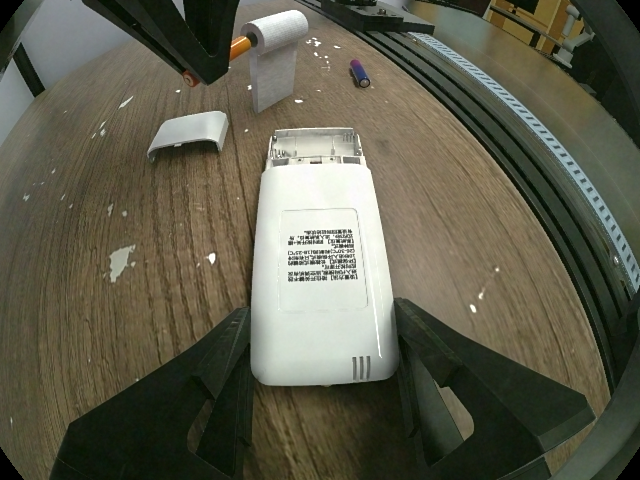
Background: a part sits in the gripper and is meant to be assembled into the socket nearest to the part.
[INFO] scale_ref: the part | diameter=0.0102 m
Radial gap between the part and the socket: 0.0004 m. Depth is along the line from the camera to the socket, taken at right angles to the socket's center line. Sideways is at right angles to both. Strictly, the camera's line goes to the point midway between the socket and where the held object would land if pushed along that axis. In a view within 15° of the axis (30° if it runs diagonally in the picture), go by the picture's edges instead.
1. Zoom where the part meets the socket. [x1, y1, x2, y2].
[190, 0, 290, 100]
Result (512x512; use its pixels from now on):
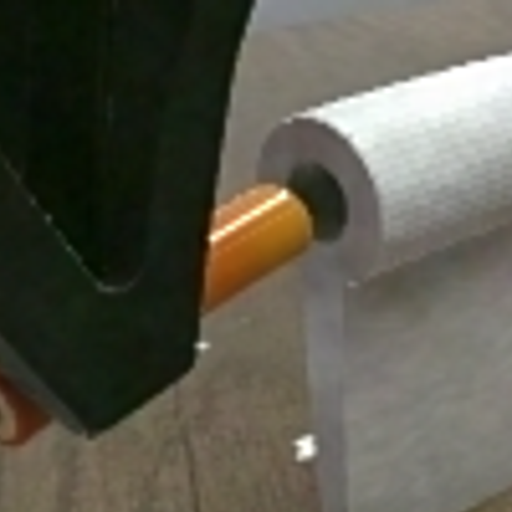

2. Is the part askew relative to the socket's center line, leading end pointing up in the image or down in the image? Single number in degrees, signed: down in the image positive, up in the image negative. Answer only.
-7

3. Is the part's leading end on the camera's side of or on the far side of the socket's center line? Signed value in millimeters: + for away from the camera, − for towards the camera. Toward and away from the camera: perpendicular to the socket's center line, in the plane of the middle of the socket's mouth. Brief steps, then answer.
Leading end at [282, 220], socket at [316, 202]
Gap along the axis ≈ 5.1 mm
Pushed straight in, it lands at [316, 206]
Its miss has a component of 1.5 px away from the camera
Scale that way ≈ 5.06 px/mm
Offset = 1.5 / 5.06 = 0.3 mm
Final answer: 0.3

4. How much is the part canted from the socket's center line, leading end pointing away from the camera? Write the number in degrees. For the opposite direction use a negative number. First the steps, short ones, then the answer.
If it were straight, the part would be seen about 56° from end-on
It's seen about 51° from end-on
Its rear end leans 56 - 51 = 5° towards the camera, so its leading end points away from the camera
Final answer: 5
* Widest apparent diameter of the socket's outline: 85 px
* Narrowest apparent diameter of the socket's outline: 55 px
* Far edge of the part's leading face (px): [257, 230]
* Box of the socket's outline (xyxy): [287, 161, 347, 242]
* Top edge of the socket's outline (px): [301, 162]
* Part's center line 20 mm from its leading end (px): [156, 296]
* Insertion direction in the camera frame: [0.63, -0.68, 0.38]
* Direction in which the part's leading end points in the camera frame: [0.52, -0.78, 0.34]
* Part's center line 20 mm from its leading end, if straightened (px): [139, 281]
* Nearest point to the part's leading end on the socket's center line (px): [282, 215]
